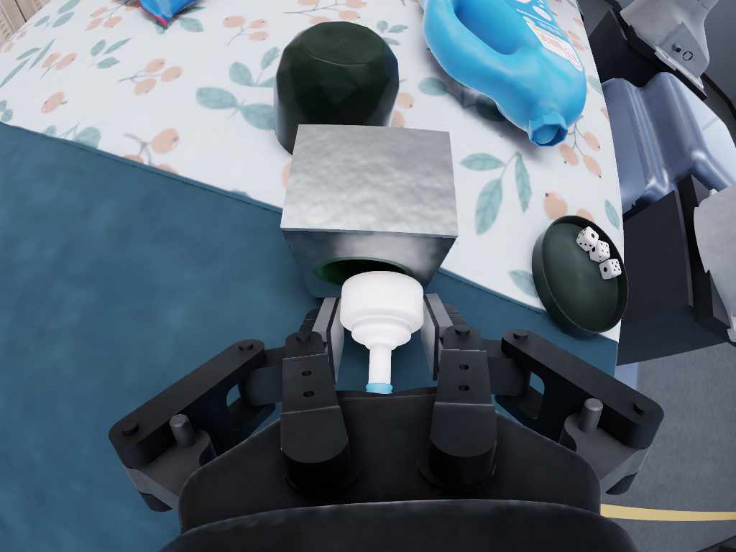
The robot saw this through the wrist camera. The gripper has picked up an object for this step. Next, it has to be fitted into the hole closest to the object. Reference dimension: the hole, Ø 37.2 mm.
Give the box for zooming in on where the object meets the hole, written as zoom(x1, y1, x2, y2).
zoom(310, 200, 500, 390)
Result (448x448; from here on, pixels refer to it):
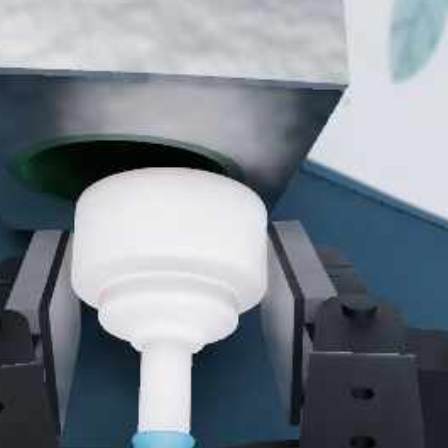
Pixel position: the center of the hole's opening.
(125, 178)
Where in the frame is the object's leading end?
(171, 214)
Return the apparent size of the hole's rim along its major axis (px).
207
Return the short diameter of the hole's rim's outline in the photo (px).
68
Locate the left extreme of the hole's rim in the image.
(22, 174)
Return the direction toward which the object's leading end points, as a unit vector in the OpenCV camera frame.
[0.04, -0.87, 0.50]
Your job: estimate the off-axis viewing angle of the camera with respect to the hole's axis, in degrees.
71
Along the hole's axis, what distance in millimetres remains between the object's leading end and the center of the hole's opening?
4.7 mm
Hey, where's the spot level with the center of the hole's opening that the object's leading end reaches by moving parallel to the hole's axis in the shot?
(171, 190)
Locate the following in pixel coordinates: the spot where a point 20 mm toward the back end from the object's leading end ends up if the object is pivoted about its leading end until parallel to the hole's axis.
(167, 321)
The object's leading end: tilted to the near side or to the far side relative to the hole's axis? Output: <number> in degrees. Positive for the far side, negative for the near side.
11
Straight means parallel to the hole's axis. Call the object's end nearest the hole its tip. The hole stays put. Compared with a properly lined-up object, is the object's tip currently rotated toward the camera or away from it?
The tip is rotated 11° away from the camera.
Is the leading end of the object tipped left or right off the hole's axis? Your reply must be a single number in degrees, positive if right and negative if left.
0
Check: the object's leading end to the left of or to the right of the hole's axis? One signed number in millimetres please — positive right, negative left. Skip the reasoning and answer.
8.5
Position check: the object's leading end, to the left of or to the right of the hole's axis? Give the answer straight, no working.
right
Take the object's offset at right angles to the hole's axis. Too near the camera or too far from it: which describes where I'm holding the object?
Too far from it.
